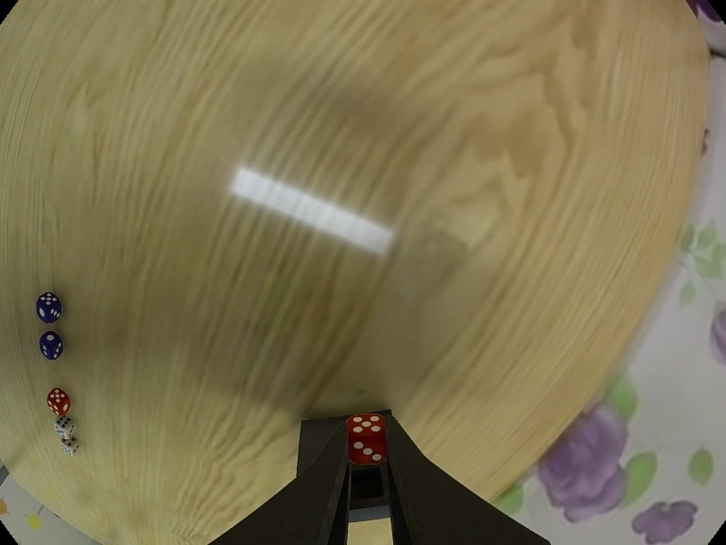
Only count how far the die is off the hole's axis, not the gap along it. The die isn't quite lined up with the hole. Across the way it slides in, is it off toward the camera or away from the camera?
away
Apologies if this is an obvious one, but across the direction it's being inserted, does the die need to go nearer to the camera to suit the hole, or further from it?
nearer
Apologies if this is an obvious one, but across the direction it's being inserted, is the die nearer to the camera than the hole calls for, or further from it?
further
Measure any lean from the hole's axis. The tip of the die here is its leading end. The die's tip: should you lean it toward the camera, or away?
away
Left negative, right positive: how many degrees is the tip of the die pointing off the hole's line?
-6.8°
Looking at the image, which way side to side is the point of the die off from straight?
Left
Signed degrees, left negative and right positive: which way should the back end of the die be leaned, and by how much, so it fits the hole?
-6.8°
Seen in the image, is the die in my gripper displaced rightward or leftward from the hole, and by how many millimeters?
Rightward, 4.0 mm
